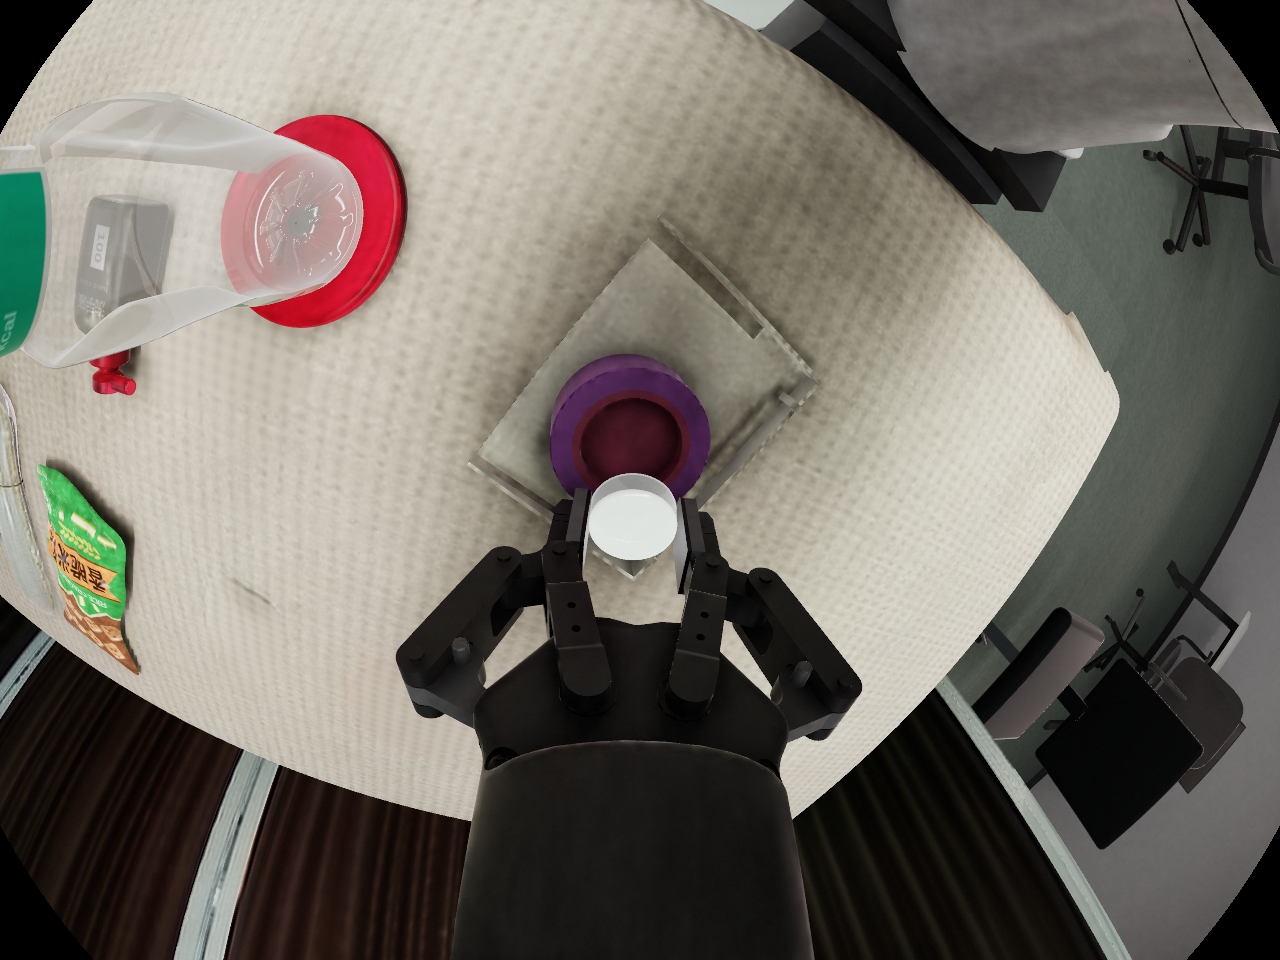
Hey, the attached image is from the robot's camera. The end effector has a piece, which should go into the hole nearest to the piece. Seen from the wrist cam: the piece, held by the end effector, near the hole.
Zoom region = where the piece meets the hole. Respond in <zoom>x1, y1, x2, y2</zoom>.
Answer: <zoom>480, 350, 800, 670</zoom>
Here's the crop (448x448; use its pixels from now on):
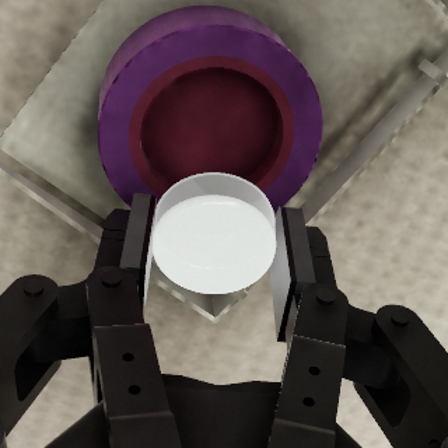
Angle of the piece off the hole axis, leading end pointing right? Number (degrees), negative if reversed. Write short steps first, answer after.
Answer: Leading end at (214, 223)
10 mm back along its center line: (213, 243)
If it were straight, that would be at (218, 240)
The difference has a component of 5.7 px left
At about 3.37 px/mm, that's 5.7 / 3.37 = 1.7 mm
Its rear end leans asin(1.7 / 10) = 10° that way, so its leading end points right
Answer: 10
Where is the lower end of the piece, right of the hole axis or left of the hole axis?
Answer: left
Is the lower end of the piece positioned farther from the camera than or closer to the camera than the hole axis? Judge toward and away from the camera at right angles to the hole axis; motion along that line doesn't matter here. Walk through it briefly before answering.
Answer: Leading end at (214, 223), hole at (212, 136)
Gap along the axis ≈ 4.5 mm
Pushed straight in, it lands at (212, 216)
Its miss has a component of 76.5 px farther from the camera
Scale that way ≈ 2.92 px/mm
Offset = 76.5 / 2.92 = 26.2 mm
Answer: farther
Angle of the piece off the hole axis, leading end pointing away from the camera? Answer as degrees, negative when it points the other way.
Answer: -4
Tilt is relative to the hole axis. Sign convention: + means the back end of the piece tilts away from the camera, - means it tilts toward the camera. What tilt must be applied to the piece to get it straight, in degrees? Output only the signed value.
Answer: -4
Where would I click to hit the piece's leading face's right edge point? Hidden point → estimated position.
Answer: (273, 212)
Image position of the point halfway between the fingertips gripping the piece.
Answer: (214, 237)
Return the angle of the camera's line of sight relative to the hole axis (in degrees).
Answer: 24°
